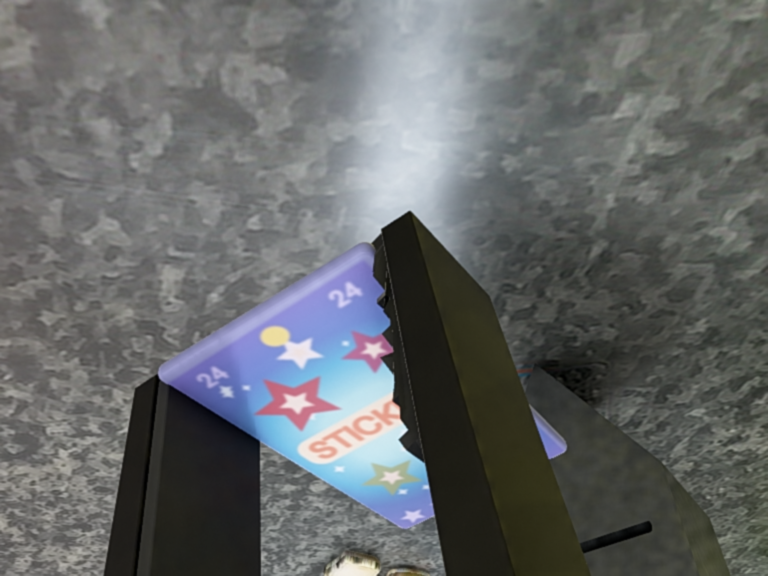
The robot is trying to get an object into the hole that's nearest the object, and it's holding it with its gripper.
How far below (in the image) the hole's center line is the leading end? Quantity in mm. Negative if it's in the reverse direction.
13.9

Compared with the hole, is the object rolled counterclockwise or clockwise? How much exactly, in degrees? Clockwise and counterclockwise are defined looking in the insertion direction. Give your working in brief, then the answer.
Across its leading end, its midline runs from x=407, y=525 to x=565, y=448
Matched to the hole, that would run from x=406, y=518 to x=567, y=456
So it's rolled about 5° counterclockwise
So: 5° counterclockwise

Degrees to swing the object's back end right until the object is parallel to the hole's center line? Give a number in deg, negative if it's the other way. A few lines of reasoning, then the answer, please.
Leading end at x=483, y=488
50 mm back along its center line: x=365, y=398
If it were straight, that would be at x=368, y=397
The difference has a component of 2.6 px left
At about 4.08 px/mm, that's 2.6 / 4.08 = 0.6 mm
Its back end leans asin(0.6 / 50) = 1° that way, so its leading end points right
So: 1

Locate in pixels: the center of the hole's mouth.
x=578, y=549

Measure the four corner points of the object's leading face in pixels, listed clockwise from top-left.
x=406, y=520, x=563, y=444, x=566, y=453, x=408, y=530

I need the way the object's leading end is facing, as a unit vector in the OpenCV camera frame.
[0.58, 0.54, 0.61]

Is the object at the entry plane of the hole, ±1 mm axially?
No

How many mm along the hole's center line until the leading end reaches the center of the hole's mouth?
79.4 mm

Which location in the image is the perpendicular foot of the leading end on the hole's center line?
x=454, y=448
